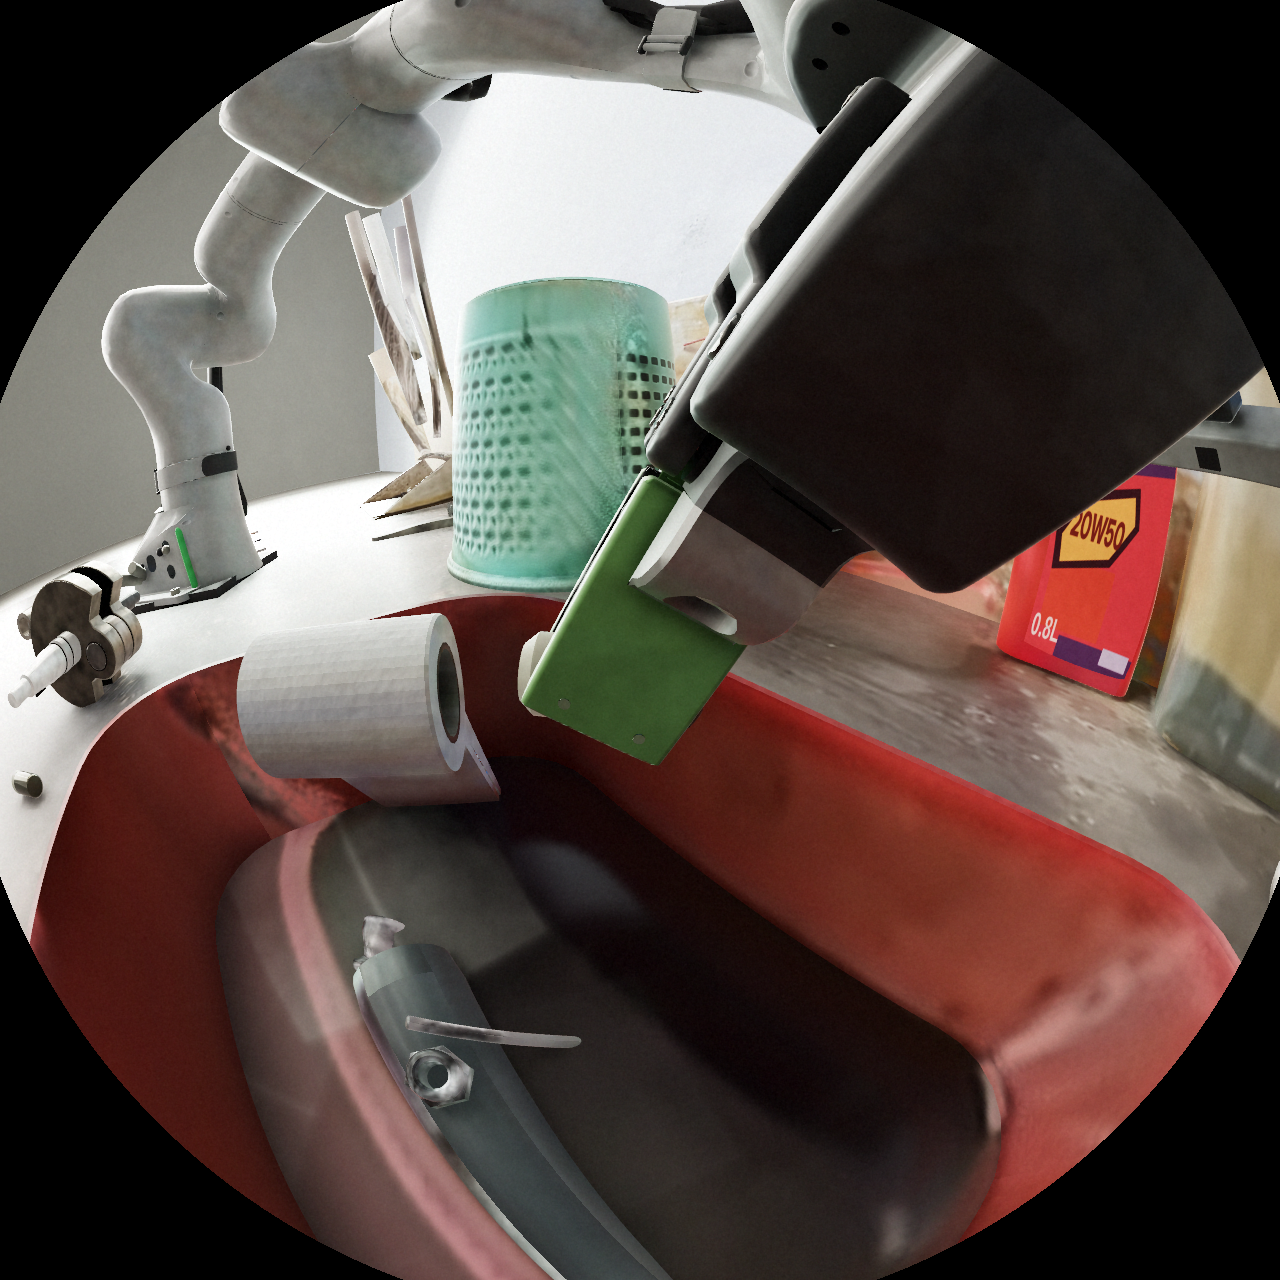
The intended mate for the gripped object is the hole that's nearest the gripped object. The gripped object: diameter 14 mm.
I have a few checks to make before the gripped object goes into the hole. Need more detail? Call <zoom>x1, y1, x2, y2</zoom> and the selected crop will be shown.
<zoom>420, 580, 630, 790</zoom>
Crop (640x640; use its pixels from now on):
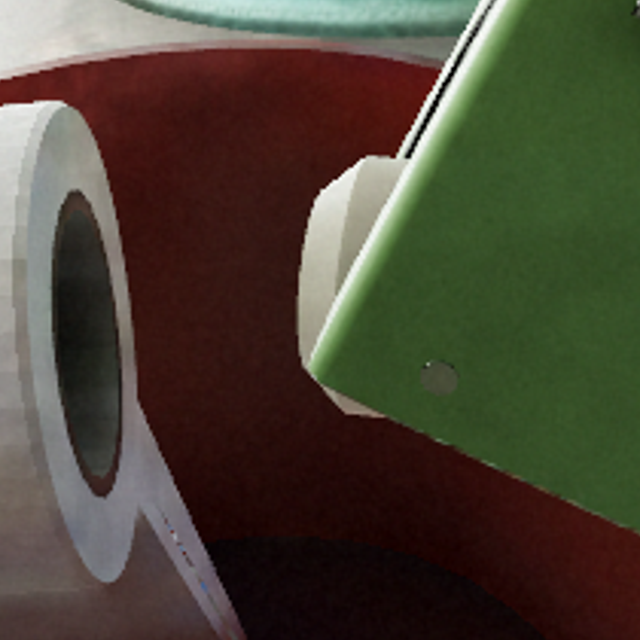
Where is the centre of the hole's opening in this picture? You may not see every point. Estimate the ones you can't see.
(89, 343)
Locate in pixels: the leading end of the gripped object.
(317, 280)
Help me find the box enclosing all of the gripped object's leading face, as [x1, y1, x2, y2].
[291, 166, 340, 393]
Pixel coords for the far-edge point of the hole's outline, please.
(115, 339)
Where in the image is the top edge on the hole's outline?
(78, 209)
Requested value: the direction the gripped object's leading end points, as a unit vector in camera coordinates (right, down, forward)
[-0.99, -0.09, -0.05]
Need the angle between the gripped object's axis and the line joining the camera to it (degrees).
79°
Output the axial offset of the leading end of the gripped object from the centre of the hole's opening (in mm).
13.1 mm
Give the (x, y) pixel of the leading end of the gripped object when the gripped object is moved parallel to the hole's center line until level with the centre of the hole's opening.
(87, 299)
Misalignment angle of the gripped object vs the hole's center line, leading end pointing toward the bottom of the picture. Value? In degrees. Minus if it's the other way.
-11
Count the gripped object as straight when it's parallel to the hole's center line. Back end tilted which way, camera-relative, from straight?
Toward the camera.
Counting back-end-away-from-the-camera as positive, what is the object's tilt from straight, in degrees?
-8 degrees
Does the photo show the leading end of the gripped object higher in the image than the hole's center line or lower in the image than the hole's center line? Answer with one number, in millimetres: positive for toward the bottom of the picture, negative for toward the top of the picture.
-2.4
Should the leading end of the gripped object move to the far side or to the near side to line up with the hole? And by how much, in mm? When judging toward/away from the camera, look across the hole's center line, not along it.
Near side, 0.5 mm
